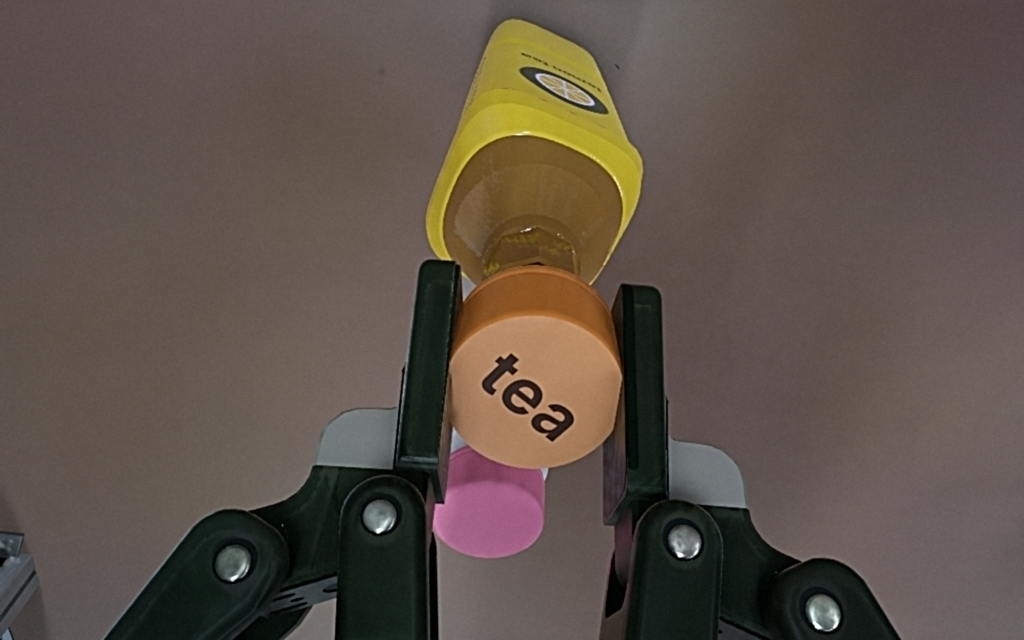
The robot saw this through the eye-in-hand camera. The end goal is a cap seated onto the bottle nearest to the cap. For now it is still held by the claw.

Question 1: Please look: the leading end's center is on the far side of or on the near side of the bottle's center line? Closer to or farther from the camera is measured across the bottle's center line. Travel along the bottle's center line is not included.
Near side

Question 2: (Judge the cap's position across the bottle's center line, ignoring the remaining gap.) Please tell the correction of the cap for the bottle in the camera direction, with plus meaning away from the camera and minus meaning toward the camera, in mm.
+13 mm

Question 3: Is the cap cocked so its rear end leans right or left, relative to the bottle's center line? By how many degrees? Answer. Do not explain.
1 degree left

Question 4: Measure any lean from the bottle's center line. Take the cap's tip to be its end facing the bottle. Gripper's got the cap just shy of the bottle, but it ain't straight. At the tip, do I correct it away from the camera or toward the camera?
Toward

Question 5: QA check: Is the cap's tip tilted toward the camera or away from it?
The tip is tilted 5° away from the camera.

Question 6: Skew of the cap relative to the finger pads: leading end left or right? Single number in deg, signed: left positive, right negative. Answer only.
0
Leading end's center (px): (533, 337)
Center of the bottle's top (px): (532, 302)
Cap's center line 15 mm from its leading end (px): (533, 378)
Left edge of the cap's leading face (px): (453, 338)
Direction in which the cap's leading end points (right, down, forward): [0.04, -0.45, 0.89]
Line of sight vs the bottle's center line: 31 degrees
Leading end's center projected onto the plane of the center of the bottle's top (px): (533, 255)
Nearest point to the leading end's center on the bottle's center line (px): (532, 391)
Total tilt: 5 degrees
